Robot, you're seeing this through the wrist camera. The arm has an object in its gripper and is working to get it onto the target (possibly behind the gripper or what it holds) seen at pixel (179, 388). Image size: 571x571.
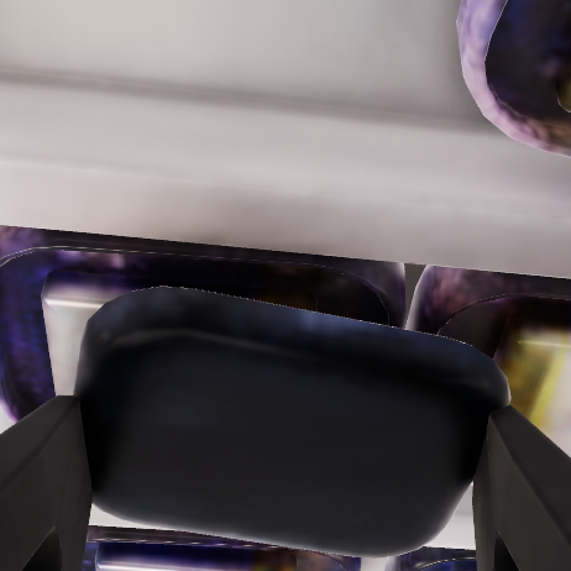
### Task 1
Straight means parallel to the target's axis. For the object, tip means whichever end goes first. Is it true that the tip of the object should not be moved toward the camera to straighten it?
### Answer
No
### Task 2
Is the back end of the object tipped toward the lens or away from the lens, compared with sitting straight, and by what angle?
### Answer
Toward the lens, 4.1°
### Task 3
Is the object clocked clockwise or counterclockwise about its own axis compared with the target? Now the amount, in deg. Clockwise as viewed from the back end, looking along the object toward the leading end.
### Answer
clockwise, 8.2 degrees
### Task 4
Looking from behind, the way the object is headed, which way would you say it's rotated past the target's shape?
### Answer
Clockwise.
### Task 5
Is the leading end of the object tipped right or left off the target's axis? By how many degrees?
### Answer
right, 0.7 degrees
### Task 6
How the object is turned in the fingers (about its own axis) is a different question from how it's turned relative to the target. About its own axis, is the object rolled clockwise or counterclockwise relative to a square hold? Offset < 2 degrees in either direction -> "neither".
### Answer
clockwise
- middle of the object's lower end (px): (282, 430)
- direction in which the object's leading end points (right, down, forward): [0.00, -0.66, 0.75]
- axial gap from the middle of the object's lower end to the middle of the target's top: 4.7 mm
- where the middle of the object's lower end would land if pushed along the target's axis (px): (284, 397)
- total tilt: 4.1 degrees
